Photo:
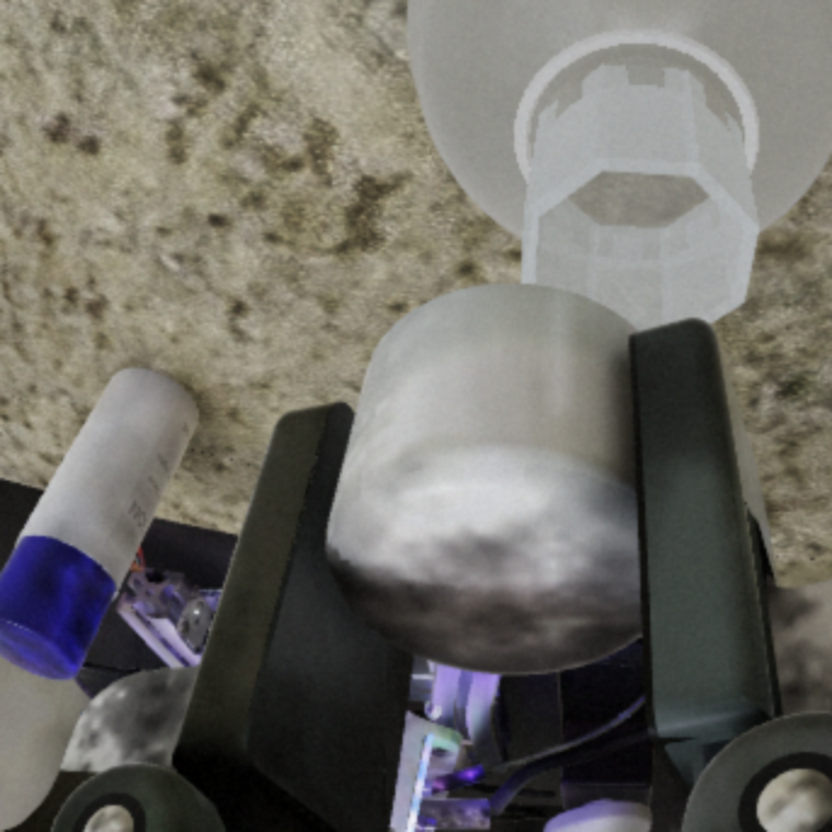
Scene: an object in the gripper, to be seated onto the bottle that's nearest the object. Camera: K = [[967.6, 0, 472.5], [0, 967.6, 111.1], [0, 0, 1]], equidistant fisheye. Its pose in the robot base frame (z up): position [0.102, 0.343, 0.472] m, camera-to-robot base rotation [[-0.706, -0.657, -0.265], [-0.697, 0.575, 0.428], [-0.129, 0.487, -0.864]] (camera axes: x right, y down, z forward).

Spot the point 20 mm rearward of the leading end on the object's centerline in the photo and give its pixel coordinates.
(504, 573)
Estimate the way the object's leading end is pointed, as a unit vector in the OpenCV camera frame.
[0.07, -0.43, 0.90]
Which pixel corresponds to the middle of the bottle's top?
(637, 260)
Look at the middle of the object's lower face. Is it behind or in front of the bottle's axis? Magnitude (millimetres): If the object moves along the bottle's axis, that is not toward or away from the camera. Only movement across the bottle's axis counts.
Behind, 12 mm
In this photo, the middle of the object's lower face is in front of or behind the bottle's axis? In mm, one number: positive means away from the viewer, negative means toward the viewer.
+12
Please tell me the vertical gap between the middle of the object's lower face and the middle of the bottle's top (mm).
9 mm
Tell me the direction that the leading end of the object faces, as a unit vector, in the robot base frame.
[-0.01, 0.09, -1.00]
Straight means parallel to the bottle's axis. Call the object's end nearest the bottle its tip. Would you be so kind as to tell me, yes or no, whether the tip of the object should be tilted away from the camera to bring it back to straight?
No
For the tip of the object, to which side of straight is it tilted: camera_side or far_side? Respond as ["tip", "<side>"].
["tip", "far_side"]
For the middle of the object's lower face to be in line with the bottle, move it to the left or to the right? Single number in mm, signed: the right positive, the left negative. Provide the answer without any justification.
+11
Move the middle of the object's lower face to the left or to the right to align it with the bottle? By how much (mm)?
Right, 11 mm
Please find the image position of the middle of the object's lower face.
(515, 405)
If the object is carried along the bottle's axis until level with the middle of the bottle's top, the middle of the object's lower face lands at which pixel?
(523, 344)
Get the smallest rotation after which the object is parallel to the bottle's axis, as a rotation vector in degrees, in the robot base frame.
[-5, -1, 0]
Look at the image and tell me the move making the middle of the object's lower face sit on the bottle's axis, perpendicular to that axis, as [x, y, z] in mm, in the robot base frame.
[0.9, -15.6, 0.0]
